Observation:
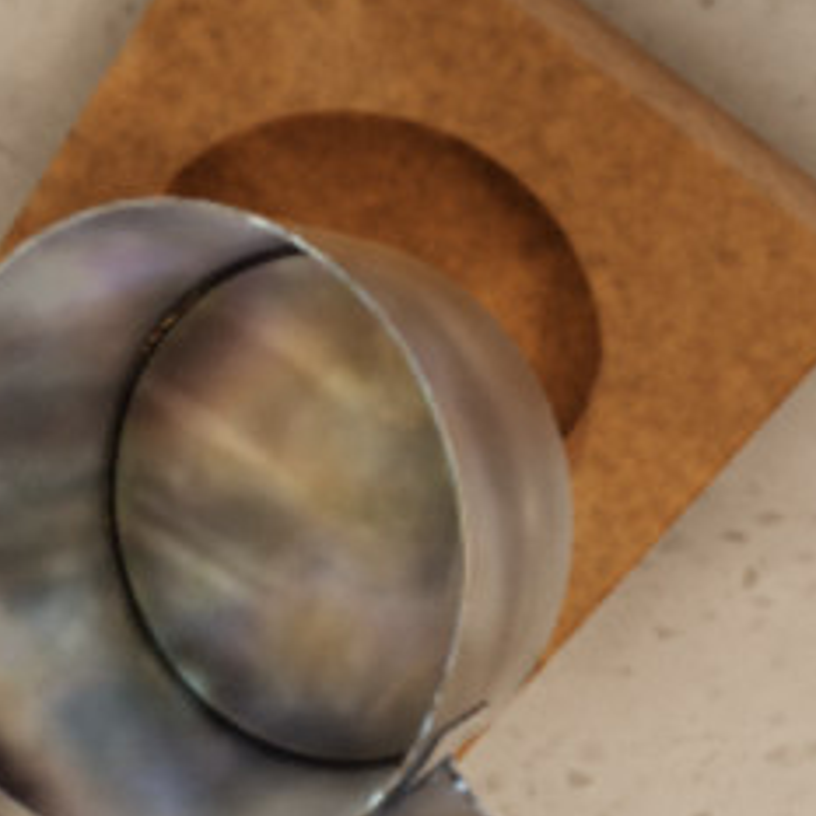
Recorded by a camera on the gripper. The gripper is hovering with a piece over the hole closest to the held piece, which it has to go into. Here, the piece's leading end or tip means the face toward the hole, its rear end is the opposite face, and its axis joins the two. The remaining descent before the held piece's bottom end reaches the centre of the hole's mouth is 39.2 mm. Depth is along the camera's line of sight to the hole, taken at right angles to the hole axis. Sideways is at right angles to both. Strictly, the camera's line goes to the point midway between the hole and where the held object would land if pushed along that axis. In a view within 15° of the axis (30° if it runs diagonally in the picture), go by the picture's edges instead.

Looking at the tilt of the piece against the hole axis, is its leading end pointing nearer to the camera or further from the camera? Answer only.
Further

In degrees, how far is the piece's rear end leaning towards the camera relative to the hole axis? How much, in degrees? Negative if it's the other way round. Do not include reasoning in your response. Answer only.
+11

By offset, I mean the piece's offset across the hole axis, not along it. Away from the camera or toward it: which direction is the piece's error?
Toward the camera.

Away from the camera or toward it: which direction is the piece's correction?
Away from the camera.

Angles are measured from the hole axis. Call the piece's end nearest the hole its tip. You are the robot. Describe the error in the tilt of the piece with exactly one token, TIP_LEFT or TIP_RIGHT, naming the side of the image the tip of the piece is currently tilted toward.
TIP_RIGHT

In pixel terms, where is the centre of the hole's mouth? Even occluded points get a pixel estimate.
(354, 360)

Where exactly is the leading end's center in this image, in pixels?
(327, 509)

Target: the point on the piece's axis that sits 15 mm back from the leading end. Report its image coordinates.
(241, 528)

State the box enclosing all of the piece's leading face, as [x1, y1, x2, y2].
[106, 237, 577, 775]

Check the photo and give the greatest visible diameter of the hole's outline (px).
504

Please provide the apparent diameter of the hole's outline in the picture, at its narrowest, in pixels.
458

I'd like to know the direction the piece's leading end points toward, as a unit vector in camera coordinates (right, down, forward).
[0.43, -0.12, 0.89]

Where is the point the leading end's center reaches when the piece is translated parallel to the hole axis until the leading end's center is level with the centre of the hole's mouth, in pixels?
(387, 352)
